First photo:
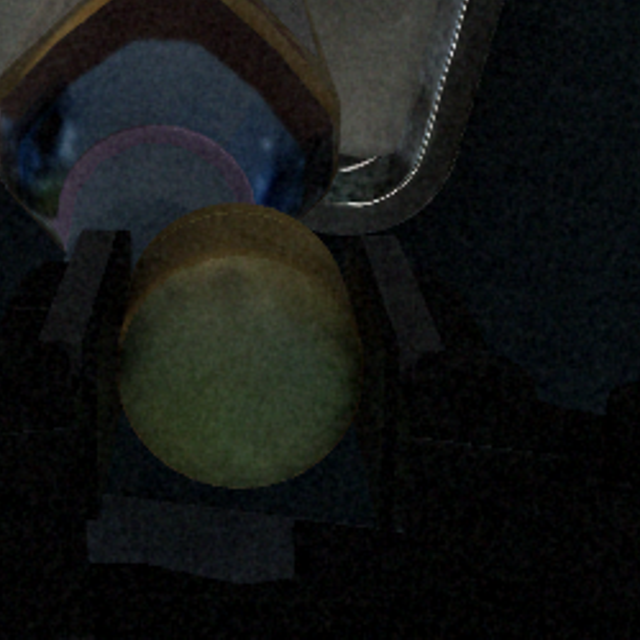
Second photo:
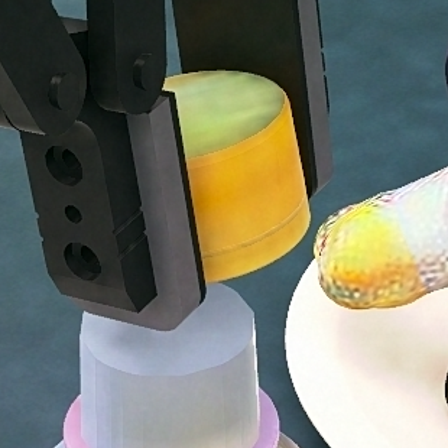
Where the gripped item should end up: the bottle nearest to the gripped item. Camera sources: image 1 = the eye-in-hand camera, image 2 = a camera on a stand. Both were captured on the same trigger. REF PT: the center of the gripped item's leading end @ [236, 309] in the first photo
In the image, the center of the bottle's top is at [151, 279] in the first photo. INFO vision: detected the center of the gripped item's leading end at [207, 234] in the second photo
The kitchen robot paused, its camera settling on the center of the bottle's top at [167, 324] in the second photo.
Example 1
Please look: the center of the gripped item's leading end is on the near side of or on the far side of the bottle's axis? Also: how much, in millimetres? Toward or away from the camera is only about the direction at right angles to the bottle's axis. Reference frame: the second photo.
11.0 mm to the far side

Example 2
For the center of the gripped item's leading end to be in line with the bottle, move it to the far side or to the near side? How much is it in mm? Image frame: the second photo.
11.0 mm to the near side

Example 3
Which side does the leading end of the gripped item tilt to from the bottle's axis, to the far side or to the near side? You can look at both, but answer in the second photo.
near side

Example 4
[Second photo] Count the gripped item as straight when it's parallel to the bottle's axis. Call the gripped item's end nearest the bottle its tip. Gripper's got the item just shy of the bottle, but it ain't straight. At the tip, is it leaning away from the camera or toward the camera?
Toward

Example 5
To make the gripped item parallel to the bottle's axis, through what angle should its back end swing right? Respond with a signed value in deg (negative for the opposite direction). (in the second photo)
8

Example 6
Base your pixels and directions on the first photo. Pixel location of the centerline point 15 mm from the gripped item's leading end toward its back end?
[237, 353]

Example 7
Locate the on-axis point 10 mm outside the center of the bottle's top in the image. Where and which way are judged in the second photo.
[164, 269]

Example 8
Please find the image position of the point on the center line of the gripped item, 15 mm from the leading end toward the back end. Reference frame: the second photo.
[189, 148]

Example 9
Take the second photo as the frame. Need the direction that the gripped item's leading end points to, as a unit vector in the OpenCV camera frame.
[0.23, 0.87, 0.43]

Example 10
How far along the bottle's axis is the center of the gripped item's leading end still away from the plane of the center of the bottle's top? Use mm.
8.9 mm

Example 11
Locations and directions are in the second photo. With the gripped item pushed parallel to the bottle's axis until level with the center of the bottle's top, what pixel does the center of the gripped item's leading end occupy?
[209, 281]

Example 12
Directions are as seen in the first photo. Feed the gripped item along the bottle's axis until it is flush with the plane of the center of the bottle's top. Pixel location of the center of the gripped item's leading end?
[235, 278]
